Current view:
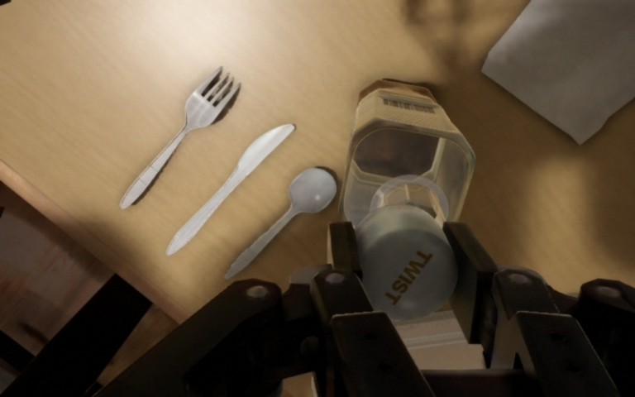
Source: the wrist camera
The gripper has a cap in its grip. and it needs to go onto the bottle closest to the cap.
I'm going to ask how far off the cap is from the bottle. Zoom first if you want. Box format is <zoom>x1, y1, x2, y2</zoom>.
<zoom>320, 150, 510, 340</zoom>
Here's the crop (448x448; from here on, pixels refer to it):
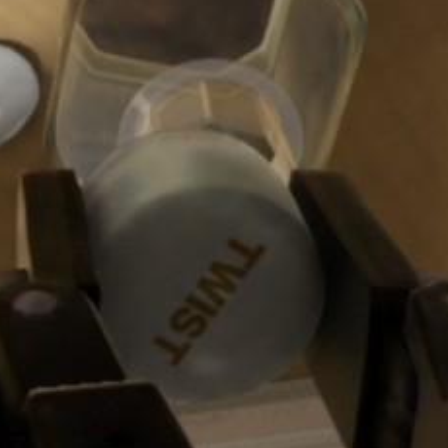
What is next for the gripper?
Tilt the cap's rear end 6° left and 3° away from the camera, pivoting on its leading end. Move the cap 6 mm right and 6 mm away from the camera. Then push it straight on.
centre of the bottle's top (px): [216, 191]
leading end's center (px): [178, 235]
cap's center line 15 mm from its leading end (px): [196, 278]
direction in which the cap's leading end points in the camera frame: [0.00, -0.27, 0.96]
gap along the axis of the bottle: 28 mm
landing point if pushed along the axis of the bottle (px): [171, 160]
